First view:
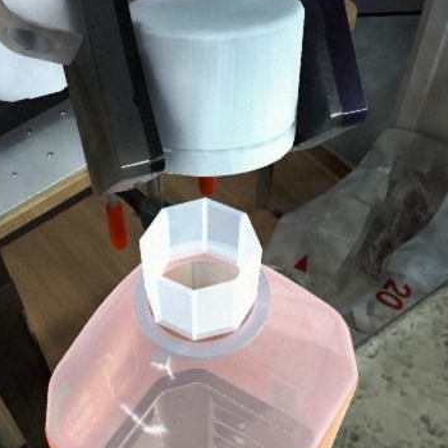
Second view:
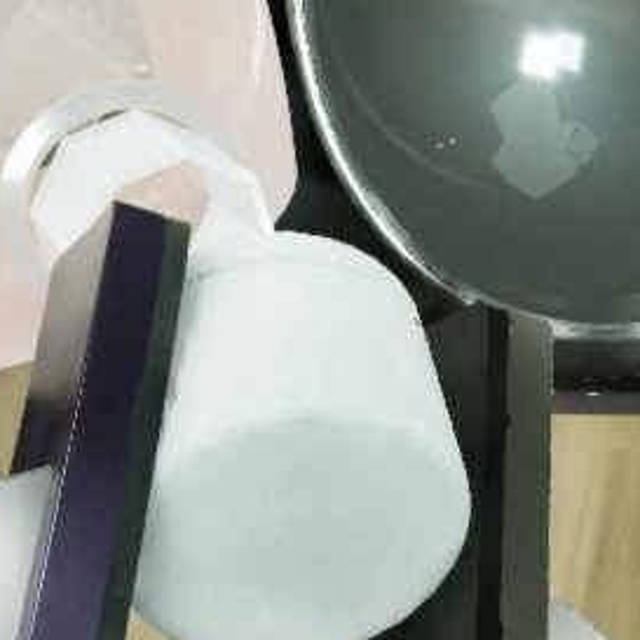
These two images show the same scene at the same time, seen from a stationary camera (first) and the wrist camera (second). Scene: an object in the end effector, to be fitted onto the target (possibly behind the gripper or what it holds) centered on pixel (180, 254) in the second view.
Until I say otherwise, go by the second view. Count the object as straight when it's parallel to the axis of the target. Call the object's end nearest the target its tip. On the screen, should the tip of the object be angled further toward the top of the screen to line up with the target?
No

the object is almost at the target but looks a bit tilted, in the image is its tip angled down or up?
its tip is angled up.

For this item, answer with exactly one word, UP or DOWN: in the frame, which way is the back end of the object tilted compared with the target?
DOWN

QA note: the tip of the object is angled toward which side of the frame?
Right

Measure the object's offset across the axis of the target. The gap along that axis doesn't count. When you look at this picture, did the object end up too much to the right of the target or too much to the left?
left

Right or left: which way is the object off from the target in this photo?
It's off to the left.

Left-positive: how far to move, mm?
-2 mm
